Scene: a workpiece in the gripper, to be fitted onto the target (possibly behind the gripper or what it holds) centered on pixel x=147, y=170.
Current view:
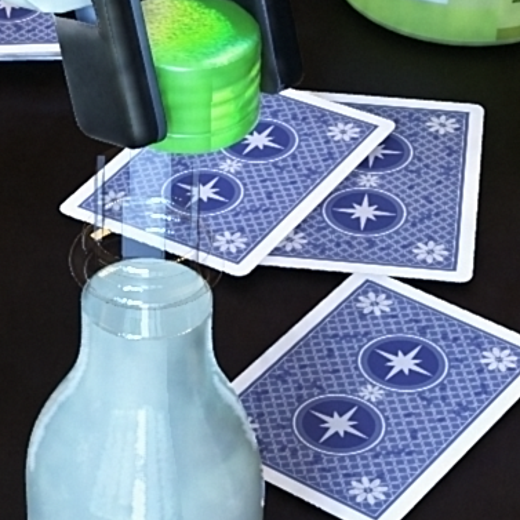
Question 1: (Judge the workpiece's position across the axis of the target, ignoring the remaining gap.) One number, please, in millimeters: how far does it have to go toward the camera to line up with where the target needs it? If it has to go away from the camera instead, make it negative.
-8.8 mm
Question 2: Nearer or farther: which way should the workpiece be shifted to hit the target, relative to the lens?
Farther
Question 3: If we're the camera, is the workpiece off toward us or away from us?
toward us
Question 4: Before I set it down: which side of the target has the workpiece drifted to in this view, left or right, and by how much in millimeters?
Right, 6.9 millimeters
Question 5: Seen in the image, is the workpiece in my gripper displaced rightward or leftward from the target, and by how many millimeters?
Rightward, 6.9 mm
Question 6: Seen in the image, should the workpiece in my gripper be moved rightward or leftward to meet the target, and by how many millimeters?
Leftward, 6.9 mm
